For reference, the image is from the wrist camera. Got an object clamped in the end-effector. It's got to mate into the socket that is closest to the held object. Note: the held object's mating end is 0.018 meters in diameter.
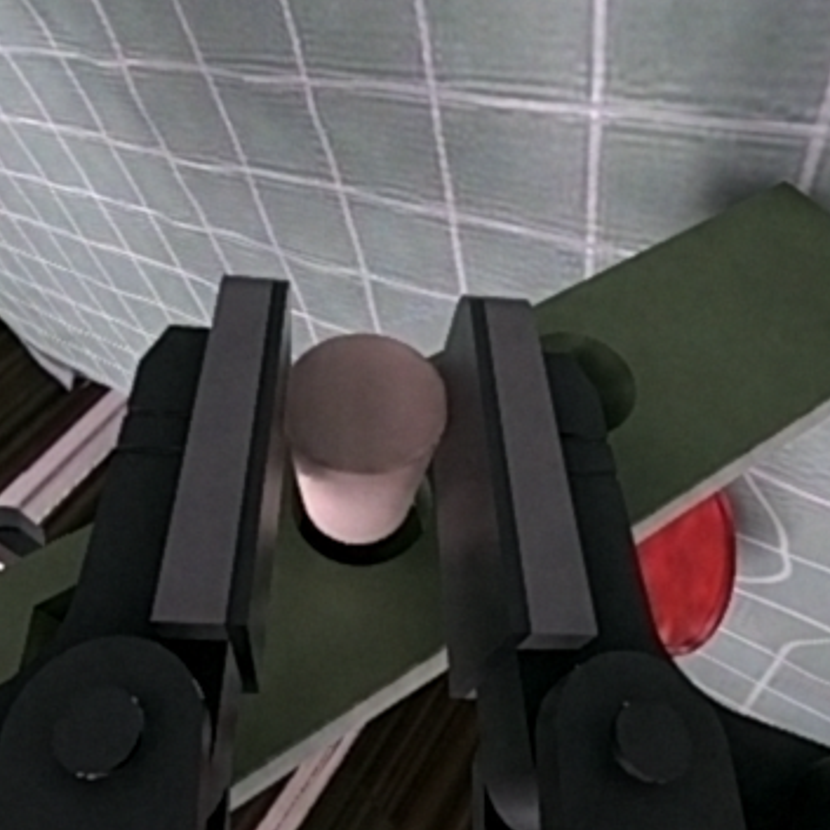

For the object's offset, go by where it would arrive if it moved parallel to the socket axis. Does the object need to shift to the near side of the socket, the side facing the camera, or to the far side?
far
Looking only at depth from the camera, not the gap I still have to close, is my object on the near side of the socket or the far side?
It's on the near side.
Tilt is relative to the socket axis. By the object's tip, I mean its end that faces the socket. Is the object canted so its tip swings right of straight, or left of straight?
Left
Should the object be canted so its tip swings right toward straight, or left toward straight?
Right
